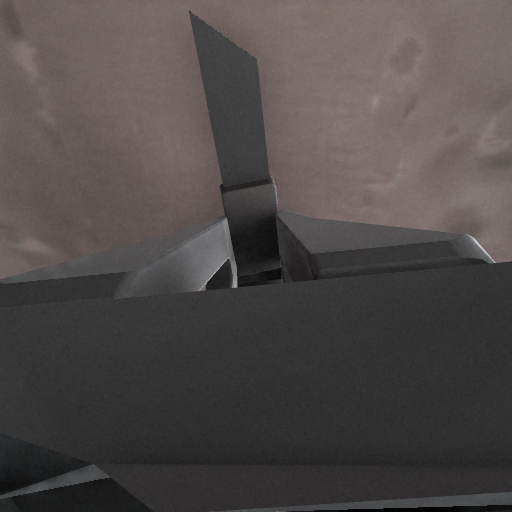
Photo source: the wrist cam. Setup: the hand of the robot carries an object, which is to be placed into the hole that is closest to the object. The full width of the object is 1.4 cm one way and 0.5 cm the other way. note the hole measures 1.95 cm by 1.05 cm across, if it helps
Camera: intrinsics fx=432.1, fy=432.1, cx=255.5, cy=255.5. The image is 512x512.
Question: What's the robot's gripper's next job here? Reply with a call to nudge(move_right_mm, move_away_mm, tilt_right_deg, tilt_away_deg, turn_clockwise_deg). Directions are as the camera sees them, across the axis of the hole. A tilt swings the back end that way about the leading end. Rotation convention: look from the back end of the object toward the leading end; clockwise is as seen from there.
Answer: nudge(0.2, 0.6, 1, 1, 7)
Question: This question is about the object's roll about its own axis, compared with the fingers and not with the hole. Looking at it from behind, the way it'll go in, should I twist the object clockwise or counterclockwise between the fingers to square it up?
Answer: clockwise
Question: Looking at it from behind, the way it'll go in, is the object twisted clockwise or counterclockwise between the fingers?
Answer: counterclockwise
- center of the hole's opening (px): (260, 269)
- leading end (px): (259, 267)
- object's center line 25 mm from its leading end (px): (249, 199)
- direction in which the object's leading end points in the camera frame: [0.11, 0.73, 0.67]
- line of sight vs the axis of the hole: 47°
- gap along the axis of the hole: 1.3 mm
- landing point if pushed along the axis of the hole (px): (259, 270)
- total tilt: 1°
